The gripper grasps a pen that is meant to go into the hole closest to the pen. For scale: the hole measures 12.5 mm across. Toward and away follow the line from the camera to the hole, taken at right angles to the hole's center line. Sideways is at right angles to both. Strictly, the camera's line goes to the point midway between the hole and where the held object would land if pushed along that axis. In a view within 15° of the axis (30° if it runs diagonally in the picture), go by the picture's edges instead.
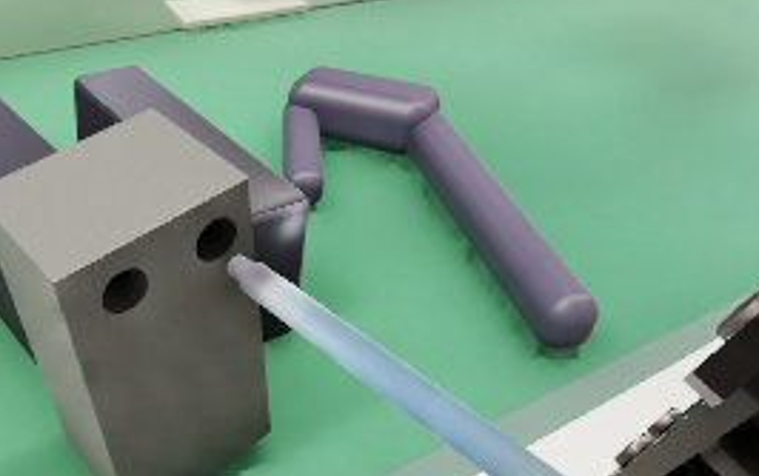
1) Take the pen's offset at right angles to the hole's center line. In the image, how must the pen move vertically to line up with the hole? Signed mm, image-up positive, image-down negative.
+1.7 mm

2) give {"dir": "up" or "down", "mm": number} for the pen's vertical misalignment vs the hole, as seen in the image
{"dir": "down", "mm": 1.7}

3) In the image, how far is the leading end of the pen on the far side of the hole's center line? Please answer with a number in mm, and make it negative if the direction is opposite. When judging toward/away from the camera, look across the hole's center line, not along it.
7.0

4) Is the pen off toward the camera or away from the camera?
away from the camera

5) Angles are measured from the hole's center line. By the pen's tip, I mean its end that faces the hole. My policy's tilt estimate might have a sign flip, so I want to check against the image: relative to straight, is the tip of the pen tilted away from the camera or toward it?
The tip is tilted away from the camera.

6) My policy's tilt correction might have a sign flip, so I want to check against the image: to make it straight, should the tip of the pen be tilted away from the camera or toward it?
The tip should be tilted toward the camera.

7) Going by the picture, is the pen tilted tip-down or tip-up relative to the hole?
tip-down

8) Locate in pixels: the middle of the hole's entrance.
(216, 239)

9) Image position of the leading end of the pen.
(236, 265)

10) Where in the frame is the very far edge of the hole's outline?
(228, 250)

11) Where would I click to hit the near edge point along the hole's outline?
(203, 228)

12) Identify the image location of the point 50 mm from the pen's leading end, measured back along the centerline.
(382, 371)

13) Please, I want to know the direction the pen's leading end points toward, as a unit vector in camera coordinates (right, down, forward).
[-0.59, -0.42, 0.69]

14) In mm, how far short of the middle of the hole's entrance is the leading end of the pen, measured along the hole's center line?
4.4 mm

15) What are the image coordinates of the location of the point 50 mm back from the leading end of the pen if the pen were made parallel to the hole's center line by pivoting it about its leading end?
(381, 386)

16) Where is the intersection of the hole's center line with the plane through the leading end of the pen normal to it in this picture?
(227, 248)
